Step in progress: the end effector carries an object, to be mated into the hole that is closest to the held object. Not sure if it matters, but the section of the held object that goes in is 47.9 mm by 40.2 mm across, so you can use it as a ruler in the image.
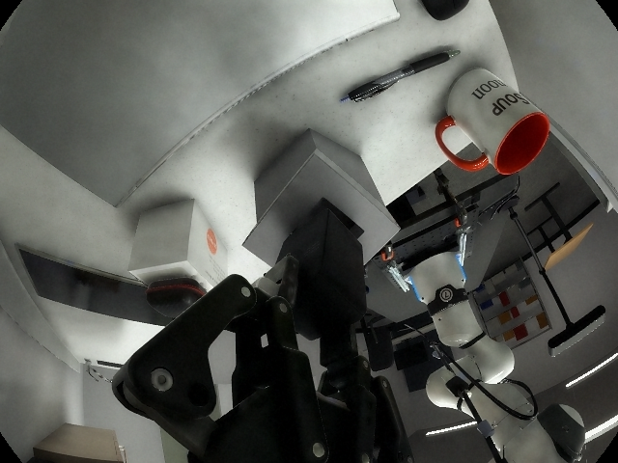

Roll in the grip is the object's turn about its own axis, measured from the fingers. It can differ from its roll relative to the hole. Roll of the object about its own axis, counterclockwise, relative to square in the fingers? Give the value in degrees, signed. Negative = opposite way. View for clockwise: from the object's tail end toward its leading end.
-1
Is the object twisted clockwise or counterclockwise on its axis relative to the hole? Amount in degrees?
clockwise, 9 degrees
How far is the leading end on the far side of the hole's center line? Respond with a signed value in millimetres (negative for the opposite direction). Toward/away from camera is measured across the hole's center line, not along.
0.2
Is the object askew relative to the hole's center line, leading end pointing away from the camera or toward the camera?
toward
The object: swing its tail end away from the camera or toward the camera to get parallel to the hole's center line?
toward
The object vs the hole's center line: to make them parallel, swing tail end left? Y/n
no
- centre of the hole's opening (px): [323, 237]
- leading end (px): [322, 240]
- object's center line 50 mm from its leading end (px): [316, 284]
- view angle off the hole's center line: 24 degrees
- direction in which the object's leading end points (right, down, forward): [0.12, -0.52, 0.84]
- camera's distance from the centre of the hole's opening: 20.3 cm
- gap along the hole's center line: 4.6 mm
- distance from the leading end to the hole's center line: 0.4 mm
